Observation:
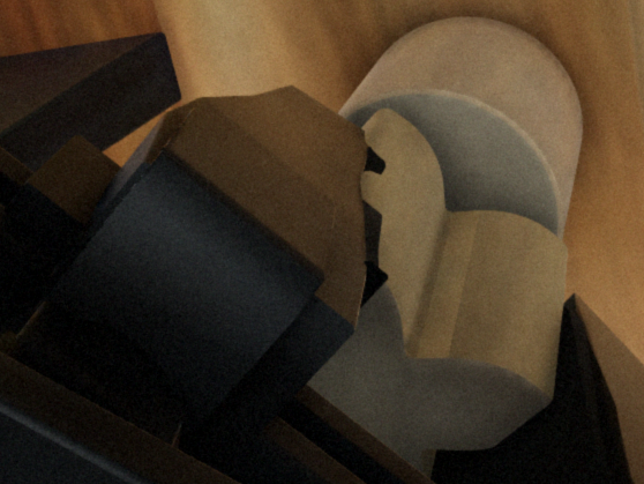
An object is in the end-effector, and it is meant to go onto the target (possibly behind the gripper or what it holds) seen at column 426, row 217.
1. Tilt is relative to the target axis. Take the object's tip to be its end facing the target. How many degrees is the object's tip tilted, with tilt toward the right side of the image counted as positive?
-4°
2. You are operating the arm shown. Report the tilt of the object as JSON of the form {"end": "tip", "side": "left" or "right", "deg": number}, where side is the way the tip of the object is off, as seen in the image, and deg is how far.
{"end": "tip", "side": "left", "deg": 4}
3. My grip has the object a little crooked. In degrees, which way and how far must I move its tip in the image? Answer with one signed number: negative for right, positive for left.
-4°
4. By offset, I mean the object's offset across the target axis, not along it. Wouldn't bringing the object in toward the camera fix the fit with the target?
Yes
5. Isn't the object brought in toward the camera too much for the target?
No
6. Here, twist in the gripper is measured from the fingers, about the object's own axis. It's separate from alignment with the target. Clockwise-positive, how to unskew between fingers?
+2°
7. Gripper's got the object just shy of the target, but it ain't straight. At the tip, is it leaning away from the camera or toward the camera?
Toward
